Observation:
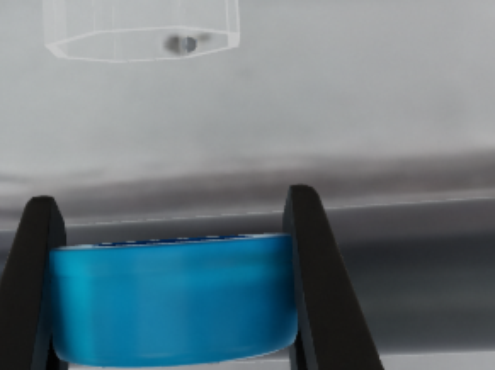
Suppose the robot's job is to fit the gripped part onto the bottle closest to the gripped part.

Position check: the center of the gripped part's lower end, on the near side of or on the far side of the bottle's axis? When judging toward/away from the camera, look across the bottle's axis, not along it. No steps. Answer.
Far side
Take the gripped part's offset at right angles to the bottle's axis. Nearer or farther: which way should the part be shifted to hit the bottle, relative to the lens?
Nearer
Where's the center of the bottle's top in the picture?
(145, 45)
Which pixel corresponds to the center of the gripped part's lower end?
(170, 240)
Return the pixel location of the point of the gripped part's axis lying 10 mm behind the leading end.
(175, 317)
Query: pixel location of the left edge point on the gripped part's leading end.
(47, 248)
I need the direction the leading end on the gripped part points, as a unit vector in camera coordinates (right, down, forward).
[-0.06, -0.99, 0.13]
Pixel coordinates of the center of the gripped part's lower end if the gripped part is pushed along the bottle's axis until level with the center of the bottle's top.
(160, 48)
